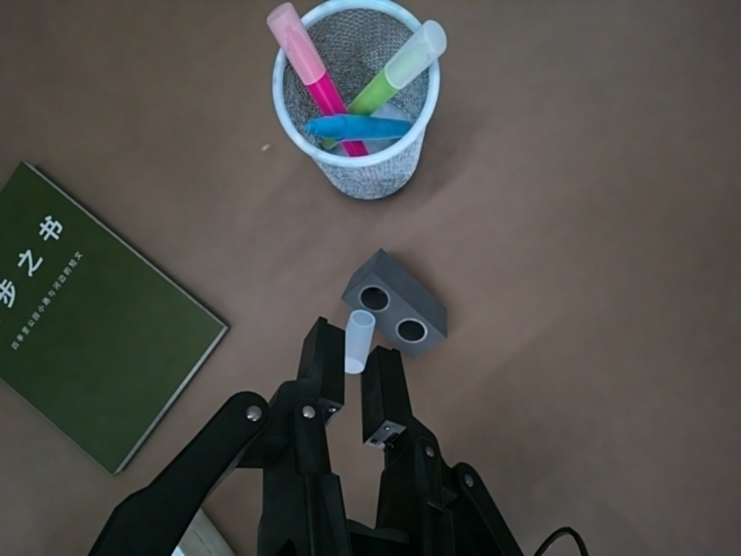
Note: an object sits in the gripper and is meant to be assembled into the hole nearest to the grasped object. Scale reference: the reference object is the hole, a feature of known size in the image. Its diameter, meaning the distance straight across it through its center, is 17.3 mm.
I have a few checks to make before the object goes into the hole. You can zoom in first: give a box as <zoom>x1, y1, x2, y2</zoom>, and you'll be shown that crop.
<zoom>310, 260, 440, 390</zoom>
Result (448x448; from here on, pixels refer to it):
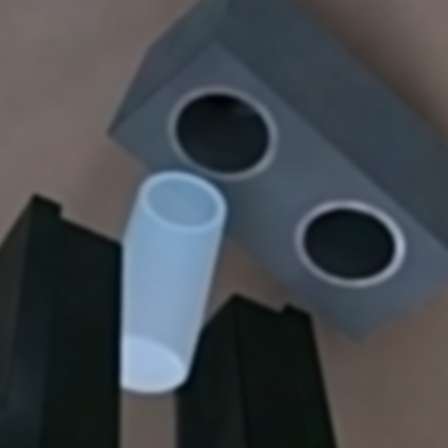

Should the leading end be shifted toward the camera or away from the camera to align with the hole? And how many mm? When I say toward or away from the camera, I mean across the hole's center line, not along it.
7 mm toward

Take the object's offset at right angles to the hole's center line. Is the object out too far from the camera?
Yes

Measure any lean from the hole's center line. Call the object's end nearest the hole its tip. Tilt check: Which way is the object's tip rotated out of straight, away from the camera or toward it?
The tip is rotated 10° toward the camera.

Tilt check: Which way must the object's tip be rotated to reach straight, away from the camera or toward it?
The tip must be rotated 10° away from the camera.

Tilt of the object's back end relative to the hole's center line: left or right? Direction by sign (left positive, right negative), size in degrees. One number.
-3
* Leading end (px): x=182, y=203
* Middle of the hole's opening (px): x=222, y=134
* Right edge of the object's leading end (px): x=224, y=216
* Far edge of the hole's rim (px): x=209, y=170
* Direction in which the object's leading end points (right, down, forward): [0.19, -0.66, 0.73]
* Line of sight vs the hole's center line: 36°
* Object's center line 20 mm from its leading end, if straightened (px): x=154, y=282
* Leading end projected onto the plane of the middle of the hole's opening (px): x=198, y=157
